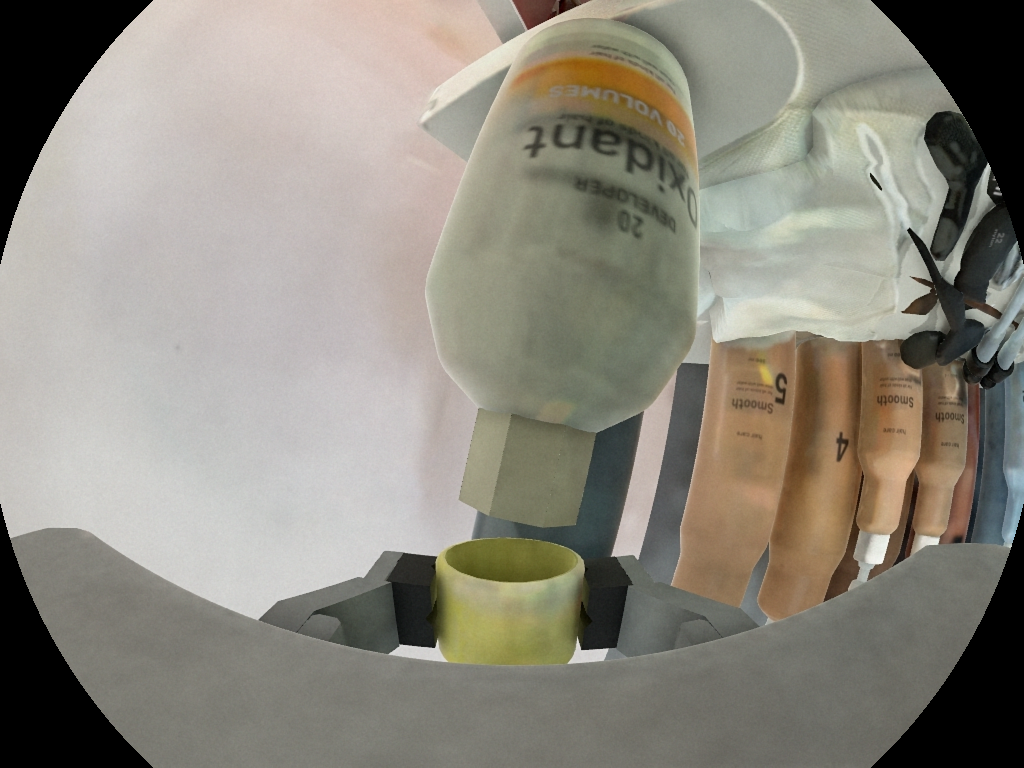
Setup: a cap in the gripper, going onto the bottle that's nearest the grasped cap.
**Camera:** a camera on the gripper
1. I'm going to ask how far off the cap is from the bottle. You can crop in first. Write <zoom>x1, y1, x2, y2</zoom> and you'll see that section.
<zoom>440, 450, 670, 680</zoom>
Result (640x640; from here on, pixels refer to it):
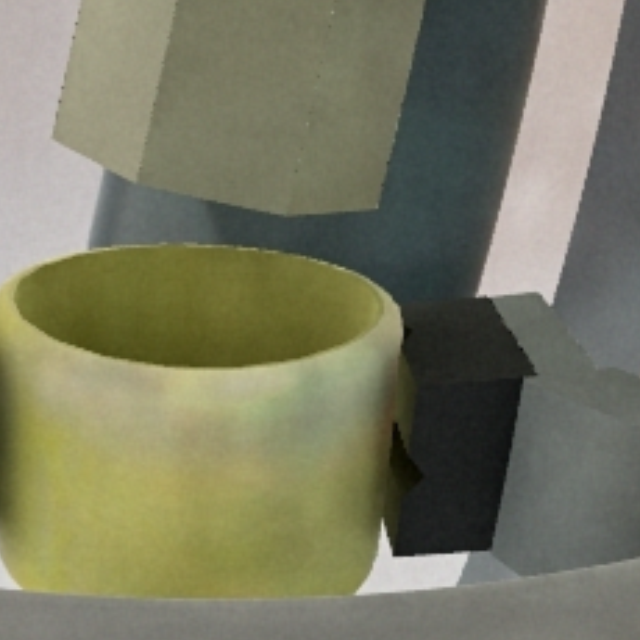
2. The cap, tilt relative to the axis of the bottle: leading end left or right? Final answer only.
left
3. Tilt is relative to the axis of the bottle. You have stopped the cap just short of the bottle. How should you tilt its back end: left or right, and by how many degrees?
Left, 10°
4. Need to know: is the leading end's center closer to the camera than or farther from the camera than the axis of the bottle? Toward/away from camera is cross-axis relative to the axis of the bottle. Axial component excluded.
closer
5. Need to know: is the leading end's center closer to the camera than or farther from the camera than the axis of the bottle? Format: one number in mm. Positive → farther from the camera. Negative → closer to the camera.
-4
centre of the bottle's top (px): [216, 163]
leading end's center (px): [196, 296]
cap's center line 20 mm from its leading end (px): [189, 499]
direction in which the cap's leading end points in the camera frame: [0.03, -0.99, 0.13]
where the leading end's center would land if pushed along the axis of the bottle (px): [224, 174]
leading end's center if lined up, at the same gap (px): [188, 281]
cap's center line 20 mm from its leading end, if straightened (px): [147, 494]
